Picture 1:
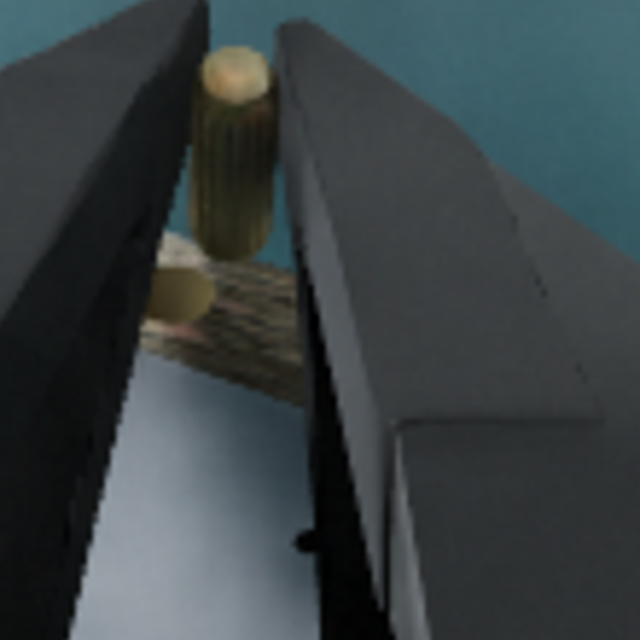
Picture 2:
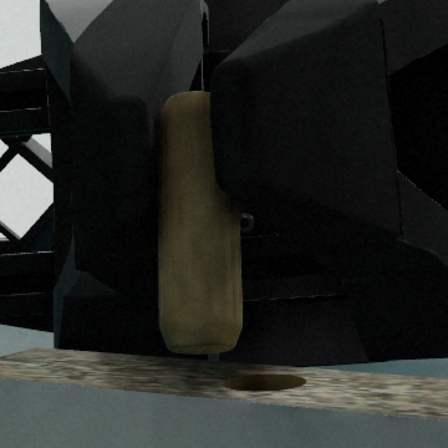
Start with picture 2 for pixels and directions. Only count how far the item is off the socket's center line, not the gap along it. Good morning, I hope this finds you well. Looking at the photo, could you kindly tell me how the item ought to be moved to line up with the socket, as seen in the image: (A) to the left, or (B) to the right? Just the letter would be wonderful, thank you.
B

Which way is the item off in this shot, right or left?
It's off to the left.

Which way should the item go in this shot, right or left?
It should go right.

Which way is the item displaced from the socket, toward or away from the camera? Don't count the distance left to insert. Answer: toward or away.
toward

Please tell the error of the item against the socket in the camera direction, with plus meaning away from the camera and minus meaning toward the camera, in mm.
-2.7 mm

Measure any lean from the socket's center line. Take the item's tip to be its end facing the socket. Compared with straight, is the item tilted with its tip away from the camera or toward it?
It's tilted with its tip toward the camera.
